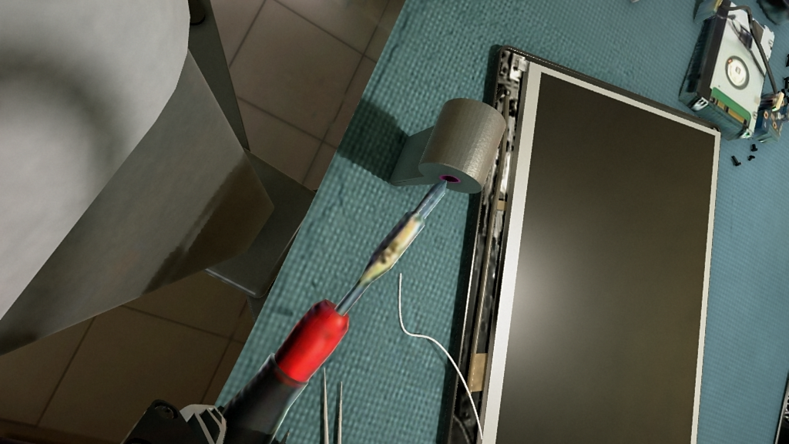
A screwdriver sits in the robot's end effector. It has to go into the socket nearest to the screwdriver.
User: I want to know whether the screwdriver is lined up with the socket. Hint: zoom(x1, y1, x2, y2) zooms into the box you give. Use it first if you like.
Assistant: zoom(400, 140, 500, 240)
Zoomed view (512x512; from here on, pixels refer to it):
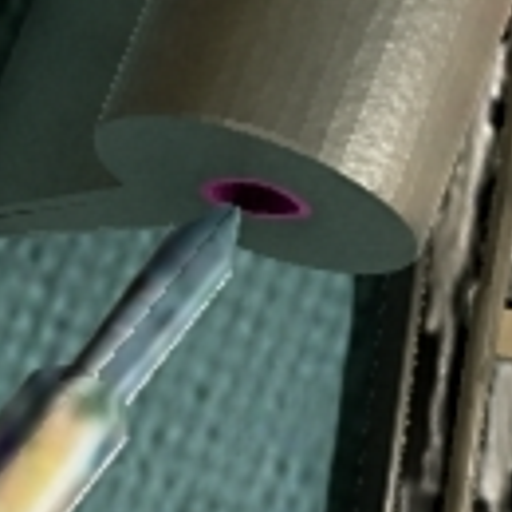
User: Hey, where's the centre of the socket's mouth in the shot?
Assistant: x=252, y=199
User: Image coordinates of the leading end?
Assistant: x=232, y=205
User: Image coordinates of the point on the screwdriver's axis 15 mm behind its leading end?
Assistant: x=130, y=345
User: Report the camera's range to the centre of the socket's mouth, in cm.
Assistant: 15.5 cm
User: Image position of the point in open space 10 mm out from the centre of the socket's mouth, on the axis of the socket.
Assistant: x=212, y=302
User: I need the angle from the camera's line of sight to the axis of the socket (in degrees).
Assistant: 71
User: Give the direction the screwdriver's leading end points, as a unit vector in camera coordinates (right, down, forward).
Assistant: [0.59, -0.80, 0.07]
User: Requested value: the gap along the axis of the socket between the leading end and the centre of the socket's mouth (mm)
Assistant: 2.4
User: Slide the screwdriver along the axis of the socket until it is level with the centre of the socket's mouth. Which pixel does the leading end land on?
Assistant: x=242, y=180
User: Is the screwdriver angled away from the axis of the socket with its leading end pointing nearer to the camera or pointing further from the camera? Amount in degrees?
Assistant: 3° nearer
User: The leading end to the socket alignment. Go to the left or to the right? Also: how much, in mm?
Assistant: 1.4 mm right
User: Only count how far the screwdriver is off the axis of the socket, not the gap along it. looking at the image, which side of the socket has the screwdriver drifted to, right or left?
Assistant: left
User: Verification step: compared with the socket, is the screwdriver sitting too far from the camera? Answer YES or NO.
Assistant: NO
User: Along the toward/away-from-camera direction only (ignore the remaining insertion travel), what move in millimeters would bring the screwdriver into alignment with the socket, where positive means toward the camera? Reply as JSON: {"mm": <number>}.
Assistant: {"mm": -3.7}
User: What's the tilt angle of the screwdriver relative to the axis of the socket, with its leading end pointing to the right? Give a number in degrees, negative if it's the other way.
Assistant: +15
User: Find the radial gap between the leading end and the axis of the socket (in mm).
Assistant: 4.0
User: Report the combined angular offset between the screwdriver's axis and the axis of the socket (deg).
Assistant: 15
